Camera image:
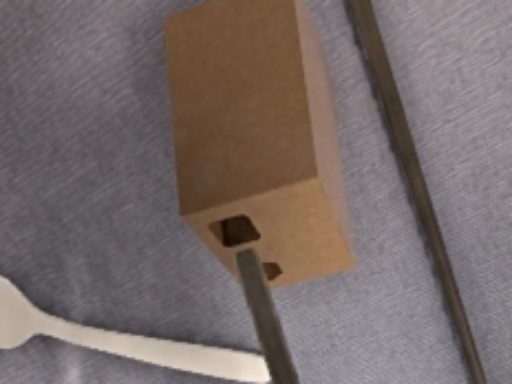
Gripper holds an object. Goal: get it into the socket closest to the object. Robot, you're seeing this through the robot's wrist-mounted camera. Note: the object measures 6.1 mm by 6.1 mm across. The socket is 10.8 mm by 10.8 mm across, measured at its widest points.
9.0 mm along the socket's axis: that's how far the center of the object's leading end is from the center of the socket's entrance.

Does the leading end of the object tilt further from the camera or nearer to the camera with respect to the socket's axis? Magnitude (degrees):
2° further

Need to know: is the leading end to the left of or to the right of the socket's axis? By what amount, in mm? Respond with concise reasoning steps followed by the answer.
Leading end at (245, 253), socket at (235, 231)
Gap along the axis ≈ 9.0 mm
Pushed straight in, it lands at (241, 220)
Its miss has a component of 7.6 px to the right
Scale that way ≈ 4.06 px/mm
Offset = 7.6 / 4.06 = 1.9 mm
Answer: 1.9 mm right

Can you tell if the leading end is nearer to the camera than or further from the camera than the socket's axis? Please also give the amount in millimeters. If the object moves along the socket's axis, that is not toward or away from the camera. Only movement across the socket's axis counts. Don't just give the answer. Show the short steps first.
Leading end at (245, 253), socket at (235, 231)
Gap along the axis ≈ 9.0 mm
Pushed straight in, it lands at (241, 220)
Its miss has a component of 10.7 px nearer to the camera
Scale that way ≈ 2.61 px/mm
Offset = 10.7 / 2.61 = 4.1 mm
Answer: 4.1 mm nearer

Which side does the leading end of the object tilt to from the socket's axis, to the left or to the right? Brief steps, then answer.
Leading end at (245, 253)
30 mm back along its center line: (280, 363)
If it were straight, that would be at (257, 368)
The difference has a component of 23.1 px to the right
At about 4.3 px/mm, that's 23.1 / 4.3 = 5.4 mm
Its tail end leans asin(5.4 / 30) = 10° that way, so its leading end points to the left
Answer: Left
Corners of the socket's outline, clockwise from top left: (205, 224), (245, 213), (263, 238), (225, 248)
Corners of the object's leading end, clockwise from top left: (231, 250), (253, 243), (258, 256), (237, 263)
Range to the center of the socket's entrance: 15.1 cm
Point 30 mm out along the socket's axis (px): (246, 341)
